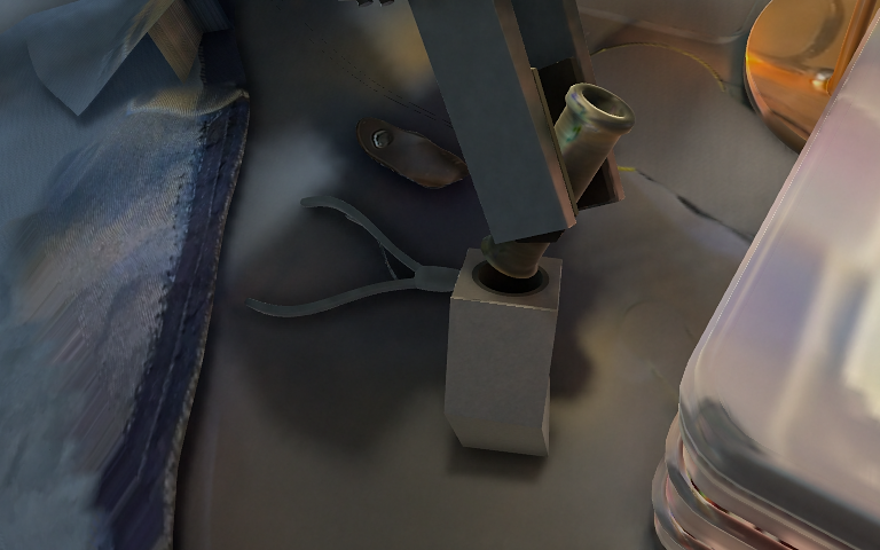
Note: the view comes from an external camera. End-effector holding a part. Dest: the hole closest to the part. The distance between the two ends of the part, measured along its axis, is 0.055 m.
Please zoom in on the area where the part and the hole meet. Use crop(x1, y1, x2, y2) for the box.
crop(410, 40, 760, 390)
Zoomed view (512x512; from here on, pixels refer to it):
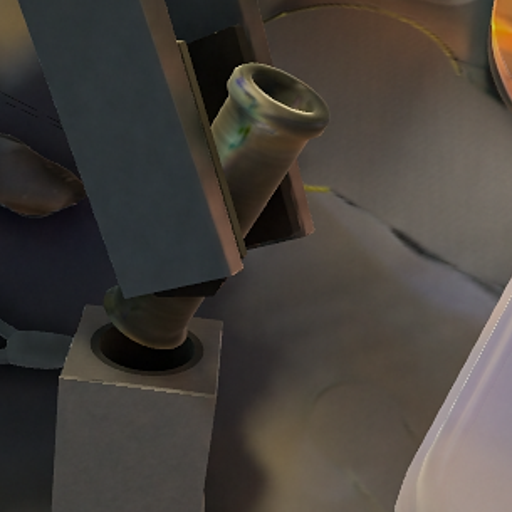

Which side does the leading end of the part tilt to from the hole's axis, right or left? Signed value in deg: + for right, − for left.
-20

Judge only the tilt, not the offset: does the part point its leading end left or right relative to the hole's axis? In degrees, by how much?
left, 20 degrees

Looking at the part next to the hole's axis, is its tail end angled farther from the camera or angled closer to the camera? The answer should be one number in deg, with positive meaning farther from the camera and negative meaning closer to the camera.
-8

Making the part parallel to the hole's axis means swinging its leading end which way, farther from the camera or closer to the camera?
closer

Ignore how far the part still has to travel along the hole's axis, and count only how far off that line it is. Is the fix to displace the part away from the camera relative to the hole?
Yes

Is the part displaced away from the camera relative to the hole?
No

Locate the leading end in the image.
(145, 315)

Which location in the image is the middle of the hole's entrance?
(146, 345)

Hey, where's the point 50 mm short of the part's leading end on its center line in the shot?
(264, 107)

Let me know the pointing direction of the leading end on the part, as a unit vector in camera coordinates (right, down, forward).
[-0.37, 0.73, 0.58]

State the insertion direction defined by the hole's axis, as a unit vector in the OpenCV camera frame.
[-0.04, 0.88, 0.47]

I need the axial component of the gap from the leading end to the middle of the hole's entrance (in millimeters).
8.3 mm

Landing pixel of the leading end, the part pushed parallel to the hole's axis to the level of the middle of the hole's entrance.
(142, 351)
